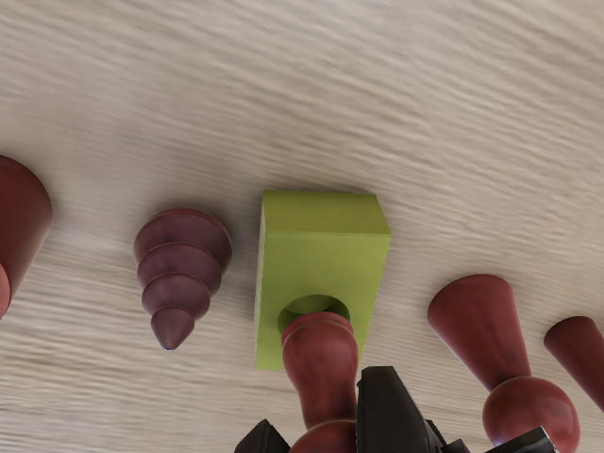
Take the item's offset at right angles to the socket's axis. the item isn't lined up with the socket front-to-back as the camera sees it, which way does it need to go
back, away from the camera

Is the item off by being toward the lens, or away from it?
Toward the lens, 4.6 mm.
